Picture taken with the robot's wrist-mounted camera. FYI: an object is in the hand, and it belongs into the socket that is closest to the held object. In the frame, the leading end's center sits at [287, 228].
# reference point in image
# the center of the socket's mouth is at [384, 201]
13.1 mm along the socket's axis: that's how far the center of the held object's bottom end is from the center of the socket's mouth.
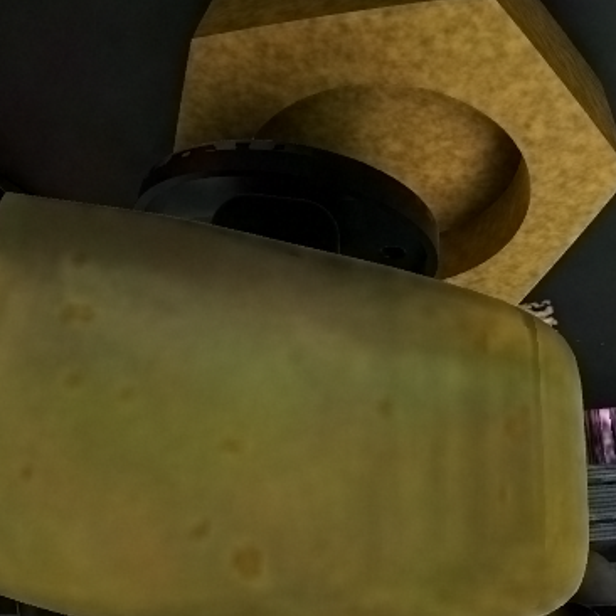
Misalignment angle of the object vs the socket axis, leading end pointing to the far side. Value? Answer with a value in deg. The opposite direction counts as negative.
-11.9
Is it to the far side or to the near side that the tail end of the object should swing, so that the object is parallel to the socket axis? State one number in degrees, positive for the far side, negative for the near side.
-11.9
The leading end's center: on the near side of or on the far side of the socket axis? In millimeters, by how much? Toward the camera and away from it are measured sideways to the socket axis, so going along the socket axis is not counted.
0.8 mm to the near side
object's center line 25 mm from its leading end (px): [270, 331]
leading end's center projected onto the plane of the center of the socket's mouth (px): [295, 187]
